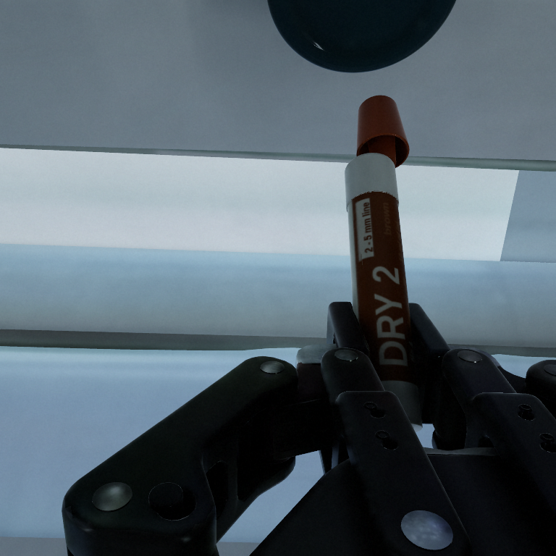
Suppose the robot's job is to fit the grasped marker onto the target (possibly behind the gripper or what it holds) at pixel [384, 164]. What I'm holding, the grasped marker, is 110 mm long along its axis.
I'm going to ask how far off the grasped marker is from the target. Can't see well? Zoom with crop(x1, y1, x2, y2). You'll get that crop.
crop(300, 120, 430, 250)
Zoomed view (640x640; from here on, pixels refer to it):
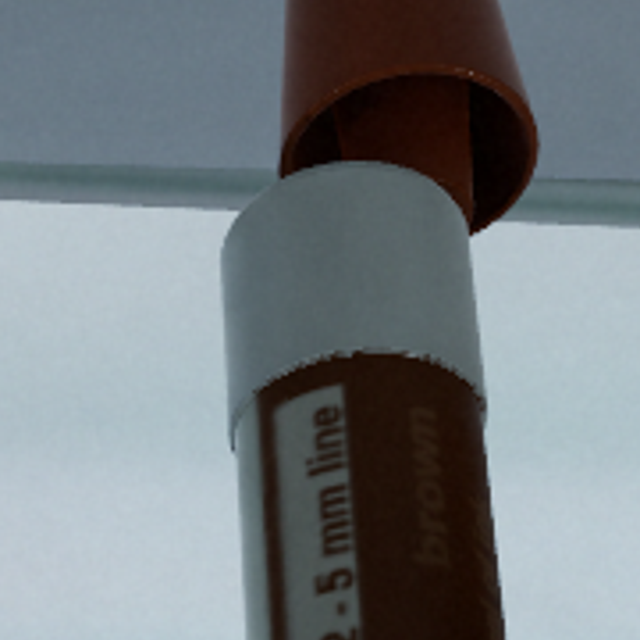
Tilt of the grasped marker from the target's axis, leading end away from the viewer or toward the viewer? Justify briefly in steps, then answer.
Leading end at (342, 240)
30 mm back along its center line: (373, 592)
If it were straight, that would be at (377, 574)
The difference has a component of 17.4 px away from the viewer
At about 8.95 px/mm, that's 17.4 / 8.95 = 1.9 mm
Its rear end leans asin(1.9 / 30) = 4° that way, so its leading end points toward the viewer
Answer: Toward
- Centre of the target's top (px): (415, 220)
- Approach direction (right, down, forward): [0.02, -0.85, 0.53]
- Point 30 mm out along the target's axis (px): (457, 554)
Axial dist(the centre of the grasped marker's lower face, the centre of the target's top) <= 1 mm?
Yes
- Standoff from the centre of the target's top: 1.0 mm
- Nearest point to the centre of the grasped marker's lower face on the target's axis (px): (416, 230)
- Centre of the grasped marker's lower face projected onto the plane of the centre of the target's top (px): (341, 230)
